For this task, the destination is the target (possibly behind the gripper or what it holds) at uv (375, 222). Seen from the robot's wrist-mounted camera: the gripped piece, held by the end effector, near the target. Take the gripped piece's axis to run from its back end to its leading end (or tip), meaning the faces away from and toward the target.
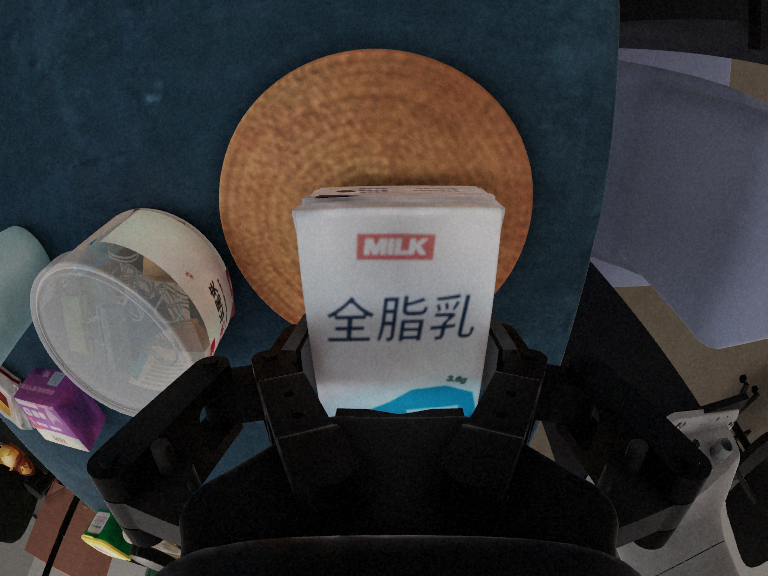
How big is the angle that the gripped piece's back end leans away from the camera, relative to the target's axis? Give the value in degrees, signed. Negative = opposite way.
-7
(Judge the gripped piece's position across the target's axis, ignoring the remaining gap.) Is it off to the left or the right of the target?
right
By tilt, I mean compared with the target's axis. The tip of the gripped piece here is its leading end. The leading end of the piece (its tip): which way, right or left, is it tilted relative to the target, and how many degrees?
Right, 2°
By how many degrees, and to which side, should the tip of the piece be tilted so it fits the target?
2° to the left
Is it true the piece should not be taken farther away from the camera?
Yes
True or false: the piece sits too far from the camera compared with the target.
True
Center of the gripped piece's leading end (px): (398, 304)
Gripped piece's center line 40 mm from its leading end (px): (398, 358)
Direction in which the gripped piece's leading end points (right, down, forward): [0.03, -0.44, 0.90]
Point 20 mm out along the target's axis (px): (374, 241)
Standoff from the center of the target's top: 25 mm
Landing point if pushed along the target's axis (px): (396, 275)
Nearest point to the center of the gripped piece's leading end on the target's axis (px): (374, 246)
